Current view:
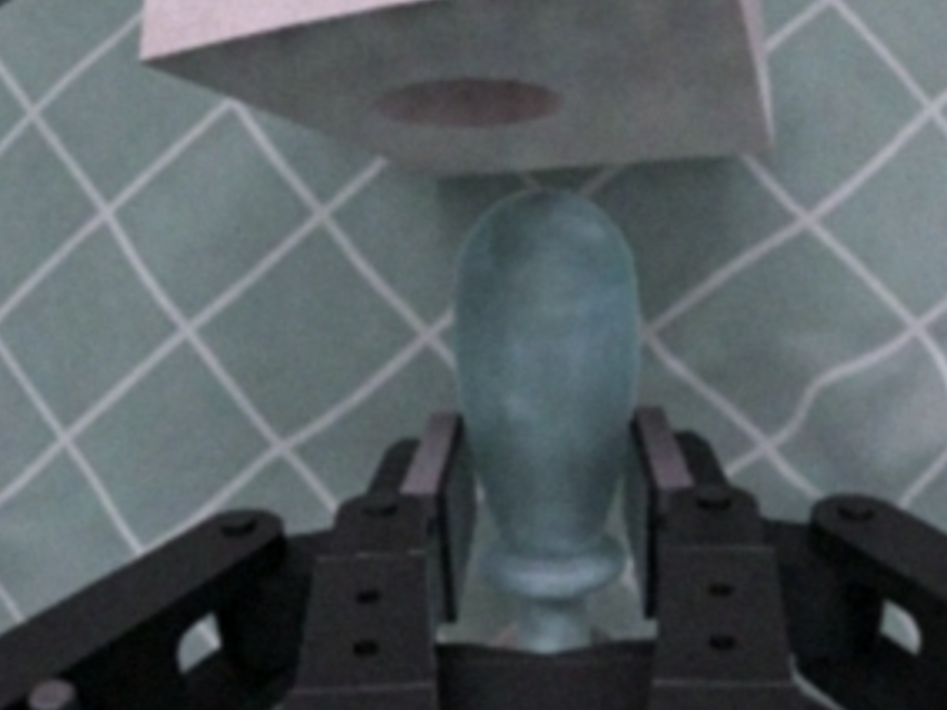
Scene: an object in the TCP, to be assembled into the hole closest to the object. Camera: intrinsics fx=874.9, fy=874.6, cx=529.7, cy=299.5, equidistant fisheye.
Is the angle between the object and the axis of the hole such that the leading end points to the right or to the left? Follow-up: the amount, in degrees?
1° left
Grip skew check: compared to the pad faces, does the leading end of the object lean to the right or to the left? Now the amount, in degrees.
0°
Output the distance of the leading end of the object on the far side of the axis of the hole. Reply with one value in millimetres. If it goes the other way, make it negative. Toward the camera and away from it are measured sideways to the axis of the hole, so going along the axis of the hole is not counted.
2
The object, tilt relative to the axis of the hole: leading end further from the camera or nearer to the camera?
Nearer
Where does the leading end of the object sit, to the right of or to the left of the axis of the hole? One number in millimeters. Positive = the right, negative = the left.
12
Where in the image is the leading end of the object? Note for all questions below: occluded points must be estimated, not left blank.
(542, 188)
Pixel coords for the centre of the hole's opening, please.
(467, 105)
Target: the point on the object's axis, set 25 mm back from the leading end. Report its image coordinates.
(546, 335)
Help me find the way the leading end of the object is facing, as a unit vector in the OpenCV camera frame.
[-0.03, -1.00, -0.06]
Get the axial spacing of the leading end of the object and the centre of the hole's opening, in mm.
14
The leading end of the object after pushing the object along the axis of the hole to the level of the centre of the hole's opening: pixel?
(540, 106)
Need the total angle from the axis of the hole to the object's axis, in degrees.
7
